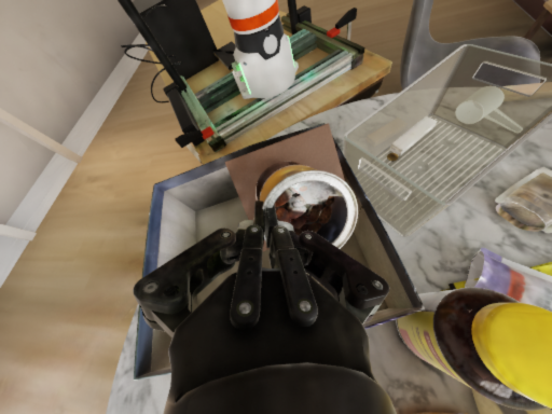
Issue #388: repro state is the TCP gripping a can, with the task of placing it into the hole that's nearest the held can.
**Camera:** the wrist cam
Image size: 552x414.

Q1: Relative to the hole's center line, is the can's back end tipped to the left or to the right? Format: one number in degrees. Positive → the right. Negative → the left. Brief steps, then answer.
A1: Leading end at [295, 201]
50 mm back along its center line: [308, 216]
If it were straight, that would be at [304, 211]
The difference has a component of 4.7 px to the right
At about 1.08 px/mm, that's 4.7 / 1.08 = 4.4 mm
Its back end leans asin(4.4 / 50) = 5° that way, so its leading end points to the left
Answer: 5
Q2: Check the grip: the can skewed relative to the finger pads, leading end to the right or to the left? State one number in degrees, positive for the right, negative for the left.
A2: -1
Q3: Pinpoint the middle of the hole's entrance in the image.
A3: [287, 193]
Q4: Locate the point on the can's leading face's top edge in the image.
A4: [297, 164]
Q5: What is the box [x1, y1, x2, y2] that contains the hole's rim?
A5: [255, 161, 319, 224]
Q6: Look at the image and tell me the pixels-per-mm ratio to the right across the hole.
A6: 0.7
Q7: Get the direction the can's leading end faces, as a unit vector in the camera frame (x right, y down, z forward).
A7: [-0.14, -0.31, 0.94]
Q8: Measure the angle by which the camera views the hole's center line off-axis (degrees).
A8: 11
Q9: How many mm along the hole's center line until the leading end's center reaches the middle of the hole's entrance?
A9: Can't tell exactly when looking along the axis: about 27 to 54 mm. A look from the side would settle it.
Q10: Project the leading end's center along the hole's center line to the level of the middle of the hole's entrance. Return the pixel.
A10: [291, 196]
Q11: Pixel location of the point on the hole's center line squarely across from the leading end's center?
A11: [291, 198]
